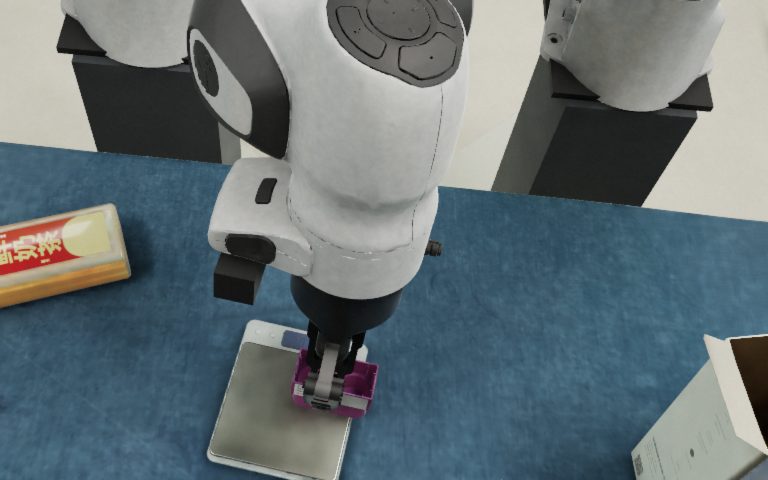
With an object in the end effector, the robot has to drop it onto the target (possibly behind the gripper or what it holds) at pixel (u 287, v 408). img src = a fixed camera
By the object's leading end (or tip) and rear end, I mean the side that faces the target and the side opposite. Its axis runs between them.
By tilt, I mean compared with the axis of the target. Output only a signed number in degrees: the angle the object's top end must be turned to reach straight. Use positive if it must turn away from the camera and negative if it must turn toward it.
-8
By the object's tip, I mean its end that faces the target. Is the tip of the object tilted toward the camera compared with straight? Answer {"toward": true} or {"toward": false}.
{"toward": true}
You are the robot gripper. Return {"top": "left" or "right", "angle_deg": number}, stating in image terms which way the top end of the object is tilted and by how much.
{"top": "right", "angle_deg": 3}
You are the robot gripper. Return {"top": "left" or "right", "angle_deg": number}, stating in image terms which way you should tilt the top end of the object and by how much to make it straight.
{"top": "left", "angle_deg": 3}
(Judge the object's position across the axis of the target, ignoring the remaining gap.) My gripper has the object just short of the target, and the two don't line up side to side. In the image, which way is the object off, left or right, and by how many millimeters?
Right, 33.3 mm
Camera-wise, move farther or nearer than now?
Nearer
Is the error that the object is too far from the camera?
Yes
